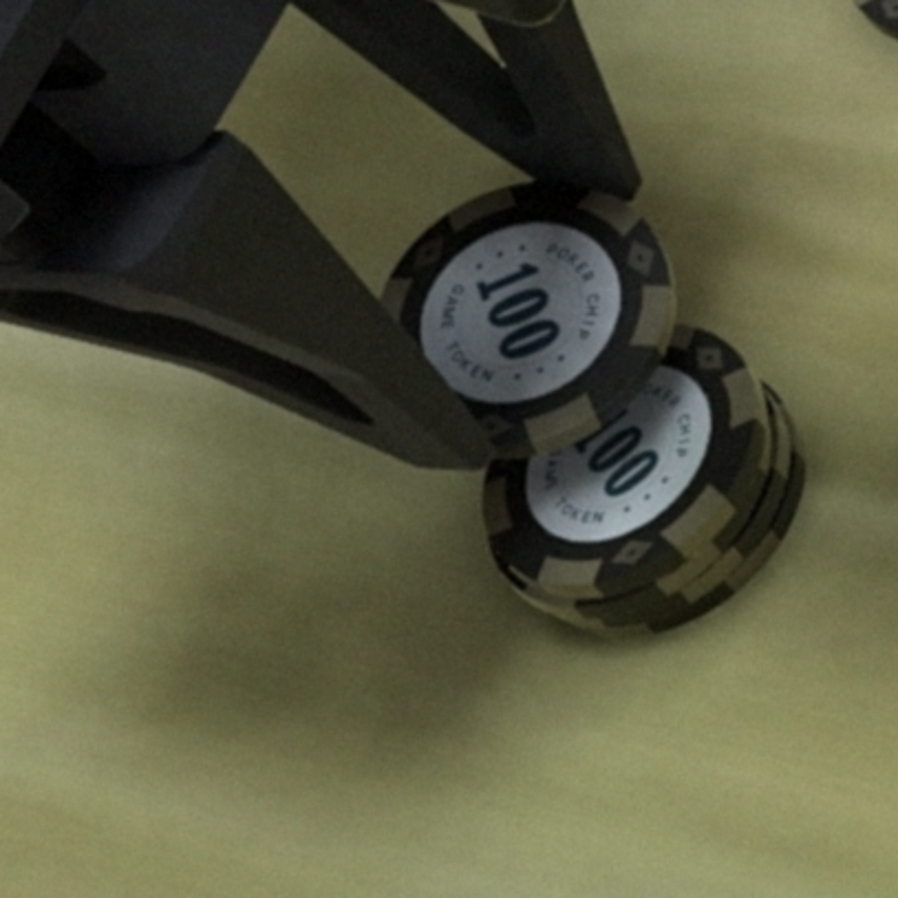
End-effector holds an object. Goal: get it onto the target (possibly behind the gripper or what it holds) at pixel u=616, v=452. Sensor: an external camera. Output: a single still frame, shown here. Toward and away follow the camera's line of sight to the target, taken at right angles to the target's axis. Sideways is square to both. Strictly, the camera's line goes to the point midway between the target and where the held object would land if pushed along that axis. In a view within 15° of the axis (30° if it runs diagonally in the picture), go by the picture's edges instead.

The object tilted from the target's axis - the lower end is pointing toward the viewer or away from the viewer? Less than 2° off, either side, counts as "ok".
Away
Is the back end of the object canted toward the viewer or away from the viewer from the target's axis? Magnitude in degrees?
12° toward
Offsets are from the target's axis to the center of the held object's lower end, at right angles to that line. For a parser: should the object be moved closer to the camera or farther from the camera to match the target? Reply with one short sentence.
It should be moved closer to the camera.
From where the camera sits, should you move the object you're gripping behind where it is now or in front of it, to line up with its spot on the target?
In front
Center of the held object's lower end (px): (527, 324)
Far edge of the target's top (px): (546, 371)
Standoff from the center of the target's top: 11.6 mm
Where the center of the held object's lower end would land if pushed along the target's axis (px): (571, 374)
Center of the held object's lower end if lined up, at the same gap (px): (572, 402)
